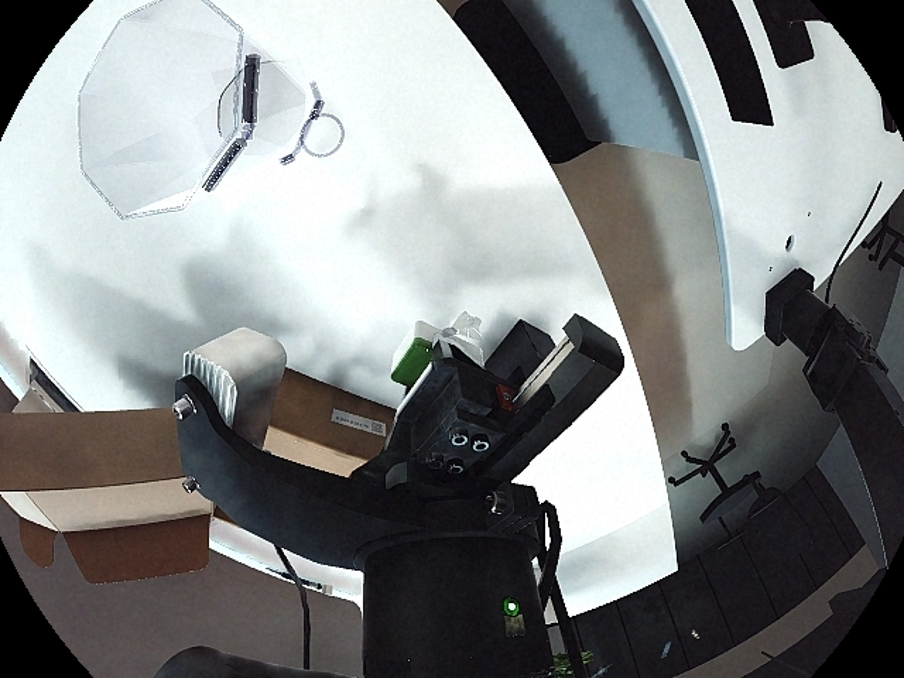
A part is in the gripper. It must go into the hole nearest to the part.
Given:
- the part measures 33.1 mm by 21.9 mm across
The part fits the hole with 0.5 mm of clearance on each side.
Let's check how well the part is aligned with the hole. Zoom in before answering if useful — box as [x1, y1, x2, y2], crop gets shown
[390, 300, 580, 490]
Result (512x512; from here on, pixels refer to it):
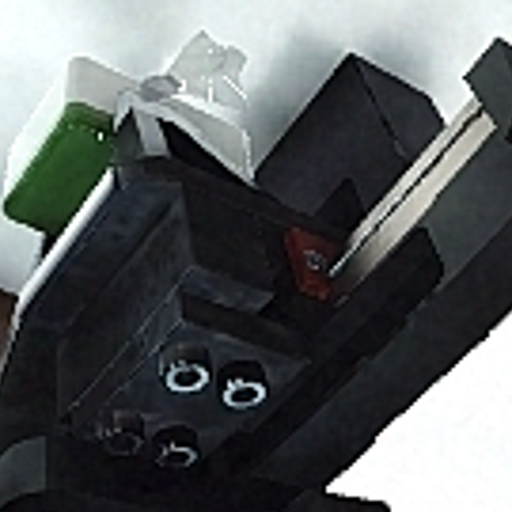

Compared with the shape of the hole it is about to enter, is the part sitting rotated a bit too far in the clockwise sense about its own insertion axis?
Yes

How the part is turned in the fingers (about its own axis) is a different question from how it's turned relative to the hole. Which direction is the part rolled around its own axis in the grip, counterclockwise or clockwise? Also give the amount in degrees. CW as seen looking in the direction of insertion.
6° clockwise

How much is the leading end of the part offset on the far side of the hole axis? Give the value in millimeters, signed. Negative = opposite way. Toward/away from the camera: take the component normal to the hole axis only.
-2.0
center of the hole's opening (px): [318, 252]
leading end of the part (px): [213, 208]
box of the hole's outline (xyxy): [268, 173, 375, 331]
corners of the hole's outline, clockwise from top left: [349, 173], [375, 236], [285, 331], [268, 266]
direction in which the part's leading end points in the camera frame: [0.85, 0.39, 0.35]
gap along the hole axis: 31.6 mm
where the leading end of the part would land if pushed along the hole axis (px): [323, 252]
